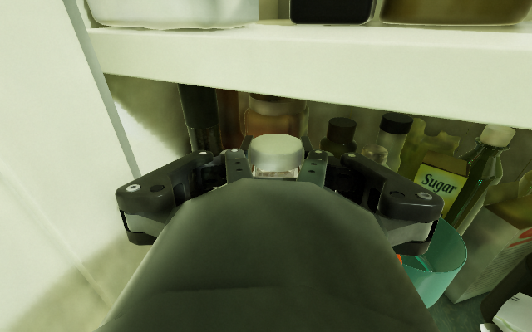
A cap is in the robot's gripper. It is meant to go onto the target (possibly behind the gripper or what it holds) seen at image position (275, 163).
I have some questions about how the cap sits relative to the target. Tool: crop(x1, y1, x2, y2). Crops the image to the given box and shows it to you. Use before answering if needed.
crop(220, 120, 320, 220)
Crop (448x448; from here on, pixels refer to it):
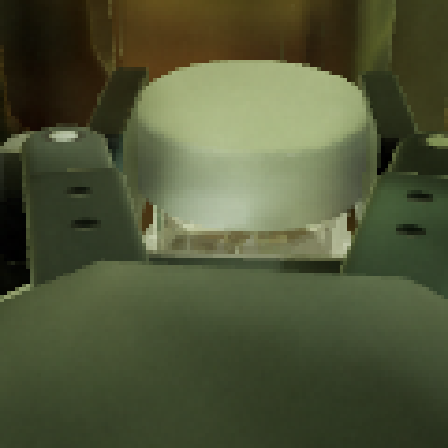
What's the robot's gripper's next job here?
Swing the cap's top 5 degrees toward the camera, pivoting on its leading end. Then push it straight on.
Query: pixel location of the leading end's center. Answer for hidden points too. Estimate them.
[251, 174]
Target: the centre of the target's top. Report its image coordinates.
[249, 193]
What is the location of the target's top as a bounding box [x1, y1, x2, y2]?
[152, 144, 347, 250]
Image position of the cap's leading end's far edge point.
[252, 126]
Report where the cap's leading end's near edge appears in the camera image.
[250, 233]
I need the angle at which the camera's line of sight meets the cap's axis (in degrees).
63 degrees
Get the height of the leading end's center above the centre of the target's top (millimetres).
4.0 mm
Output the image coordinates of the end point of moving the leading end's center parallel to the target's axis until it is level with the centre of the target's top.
[250, 193]
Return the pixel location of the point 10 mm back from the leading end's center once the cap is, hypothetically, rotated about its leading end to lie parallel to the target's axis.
[252, 123]
